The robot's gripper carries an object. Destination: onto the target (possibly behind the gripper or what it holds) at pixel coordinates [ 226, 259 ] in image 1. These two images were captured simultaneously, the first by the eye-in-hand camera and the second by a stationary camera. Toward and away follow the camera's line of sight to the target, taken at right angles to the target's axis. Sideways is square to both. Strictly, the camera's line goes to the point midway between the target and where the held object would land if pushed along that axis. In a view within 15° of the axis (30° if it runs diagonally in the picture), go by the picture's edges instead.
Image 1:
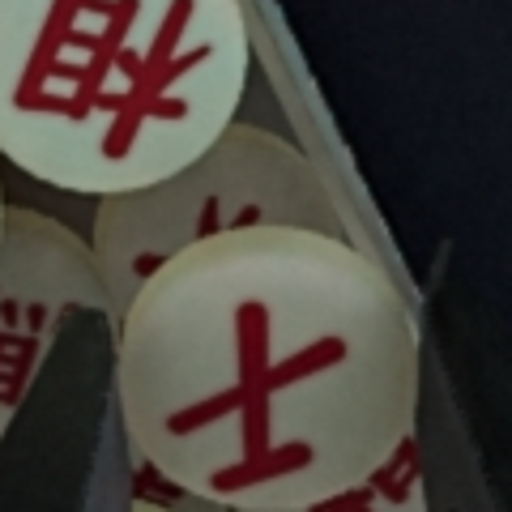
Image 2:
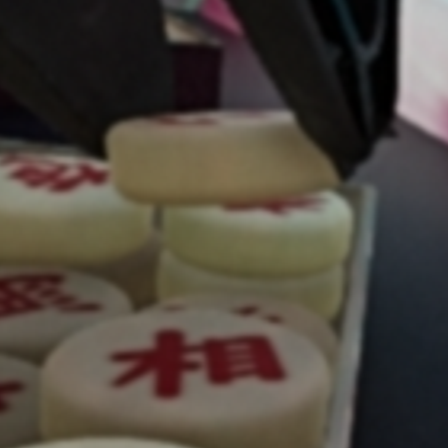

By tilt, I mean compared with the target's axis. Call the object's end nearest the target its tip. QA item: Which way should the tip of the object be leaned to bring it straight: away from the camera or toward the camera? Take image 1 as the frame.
The tip should be leaned 8° toward the camera.

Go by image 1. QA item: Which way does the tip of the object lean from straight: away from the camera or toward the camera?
The tip leans 8° away from the camera.

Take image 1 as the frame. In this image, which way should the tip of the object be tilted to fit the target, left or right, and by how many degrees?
Left, 11 degrees
